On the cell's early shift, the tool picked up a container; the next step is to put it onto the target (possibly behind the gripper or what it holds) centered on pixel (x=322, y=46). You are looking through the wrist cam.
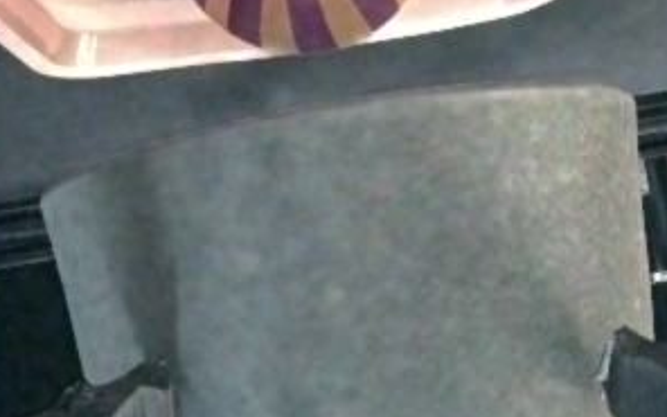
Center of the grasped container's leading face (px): [341, 156]
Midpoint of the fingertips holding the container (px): [390, 368]
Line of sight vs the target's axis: 75°
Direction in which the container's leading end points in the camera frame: [-0.16, -0.99, -0.02]
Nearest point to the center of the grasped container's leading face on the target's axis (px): [341, 155]
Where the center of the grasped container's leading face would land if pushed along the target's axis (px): [323, 48]

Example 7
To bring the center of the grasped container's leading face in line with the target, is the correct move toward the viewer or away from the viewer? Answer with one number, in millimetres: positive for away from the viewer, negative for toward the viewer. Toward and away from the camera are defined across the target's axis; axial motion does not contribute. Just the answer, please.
-1.6

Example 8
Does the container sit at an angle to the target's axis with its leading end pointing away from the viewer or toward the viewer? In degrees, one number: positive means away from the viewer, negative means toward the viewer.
0
